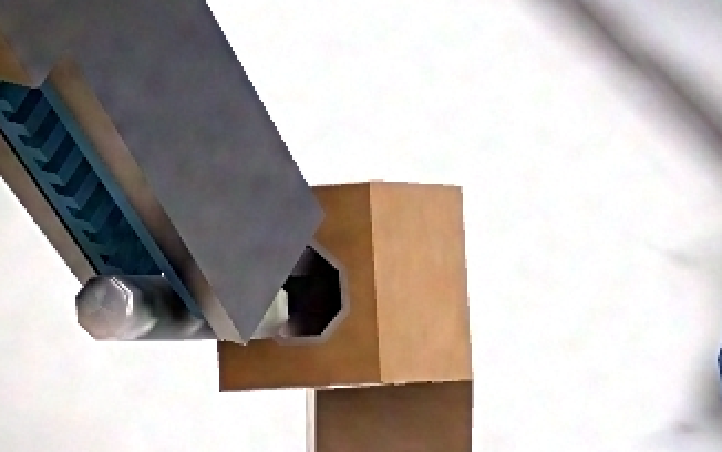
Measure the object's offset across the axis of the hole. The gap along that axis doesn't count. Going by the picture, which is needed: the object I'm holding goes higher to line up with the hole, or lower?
higher
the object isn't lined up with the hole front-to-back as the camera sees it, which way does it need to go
forward, toward the camera
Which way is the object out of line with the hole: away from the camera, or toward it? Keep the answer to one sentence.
It is out of line away from the camera.
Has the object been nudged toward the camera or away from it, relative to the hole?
Away from it
